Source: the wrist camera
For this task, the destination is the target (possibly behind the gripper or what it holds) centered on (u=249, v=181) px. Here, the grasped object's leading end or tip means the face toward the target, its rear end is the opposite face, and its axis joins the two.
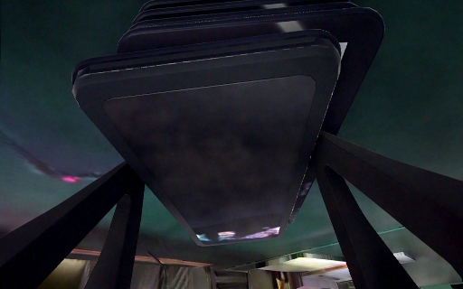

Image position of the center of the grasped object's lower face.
(230, 190)

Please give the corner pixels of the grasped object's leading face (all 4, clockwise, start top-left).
(56, 59), (348, 22), (283, 229), (197, 238)

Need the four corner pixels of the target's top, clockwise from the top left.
(99, 33), (404, 5), (293, 225), (205, 231)

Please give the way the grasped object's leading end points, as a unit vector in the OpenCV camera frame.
[-0.07, -0.77, 0.63]

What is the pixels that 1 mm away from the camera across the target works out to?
0.9

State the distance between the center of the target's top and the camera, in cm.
12.2 cm

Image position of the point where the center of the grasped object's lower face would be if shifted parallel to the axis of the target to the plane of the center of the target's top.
(230, 185)

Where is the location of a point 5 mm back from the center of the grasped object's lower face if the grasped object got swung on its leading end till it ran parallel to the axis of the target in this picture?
(231, 198)

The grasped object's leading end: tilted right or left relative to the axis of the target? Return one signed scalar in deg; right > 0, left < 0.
-1

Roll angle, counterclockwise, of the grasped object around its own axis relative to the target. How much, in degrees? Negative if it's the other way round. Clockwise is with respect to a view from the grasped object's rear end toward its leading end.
+2

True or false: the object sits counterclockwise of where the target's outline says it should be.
True.

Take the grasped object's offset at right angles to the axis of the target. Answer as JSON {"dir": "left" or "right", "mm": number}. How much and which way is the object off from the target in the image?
{"dir": "left", "mm": 10.8}

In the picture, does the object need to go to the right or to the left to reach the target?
It needs to go to the right.

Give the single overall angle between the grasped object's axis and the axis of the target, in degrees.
1°
